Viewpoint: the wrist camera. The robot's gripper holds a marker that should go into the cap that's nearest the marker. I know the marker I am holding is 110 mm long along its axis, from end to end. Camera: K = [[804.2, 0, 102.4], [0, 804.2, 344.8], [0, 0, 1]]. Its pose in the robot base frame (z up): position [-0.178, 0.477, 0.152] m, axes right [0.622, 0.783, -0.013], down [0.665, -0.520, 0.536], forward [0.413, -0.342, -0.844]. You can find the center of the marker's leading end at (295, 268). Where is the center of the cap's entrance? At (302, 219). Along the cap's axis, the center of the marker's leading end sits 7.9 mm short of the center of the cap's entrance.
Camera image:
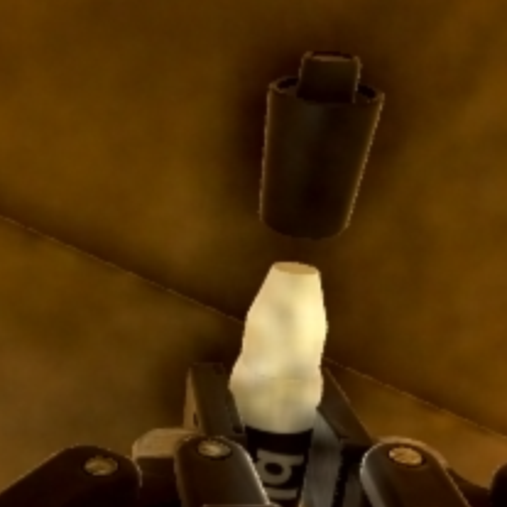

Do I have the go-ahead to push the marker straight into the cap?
Not yet. Tilt the marker's rear end 11° away from the viewer, pivoting on its leading end. Move the marker 3.4 mm away from the viewer. Then push it straight in.
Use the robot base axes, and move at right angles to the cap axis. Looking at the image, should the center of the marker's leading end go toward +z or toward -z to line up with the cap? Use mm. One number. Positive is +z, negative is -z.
-3.4
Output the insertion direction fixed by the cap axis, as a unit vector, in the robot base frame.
[-0.76, 0.65, 0.00]
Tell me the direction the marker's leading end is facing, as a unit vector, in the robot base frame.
[-0.72, 0.67, -0.19]
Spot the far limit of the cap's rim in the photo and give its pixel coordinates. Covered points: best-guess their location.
(305, 204)
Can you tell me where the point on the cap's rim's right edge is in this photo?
(345, 225)
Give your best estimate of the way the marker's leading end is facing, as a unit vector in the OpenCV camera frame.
[0.08, -0.93, -0.37]
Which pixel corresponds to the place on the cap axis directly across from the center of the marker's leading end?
(295, 260)
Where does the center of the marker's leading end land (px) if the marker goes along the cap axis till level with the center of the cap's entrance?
(302, 227)
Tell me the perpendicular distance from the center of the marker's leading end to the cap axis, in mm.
3.4
